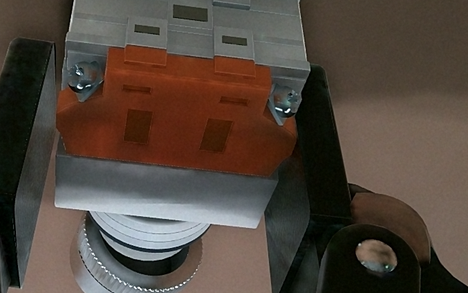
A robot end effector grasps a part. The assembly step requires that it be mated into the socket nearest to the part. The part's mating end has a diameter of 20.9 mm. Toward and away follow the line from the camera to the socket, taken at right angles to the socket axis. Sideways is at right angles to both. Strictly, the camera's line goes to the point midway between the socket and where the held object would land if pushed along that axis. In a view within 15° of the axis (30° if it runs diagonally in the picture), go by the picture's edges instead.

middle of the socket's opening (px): (145, 233)
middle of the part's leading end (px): (145, 220)
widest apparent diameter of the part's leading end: 97 px
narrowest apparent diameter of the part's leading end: 79 px
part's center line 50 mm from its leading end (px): (184, 38)
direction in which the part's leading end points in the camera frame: [-0.11, 0.57, 0.81]
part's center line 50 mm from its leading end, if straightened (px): (256, 53)
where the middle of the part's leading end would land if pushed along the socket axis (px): (138, 230)

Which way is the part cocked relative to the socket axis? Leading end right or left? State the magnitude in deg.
right, 12.1°

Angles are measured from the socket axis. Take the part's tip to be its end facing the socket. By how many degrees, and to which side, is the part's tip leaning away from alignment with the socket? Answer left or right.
12.1 degrees, right
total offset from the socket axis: 1.8 mm
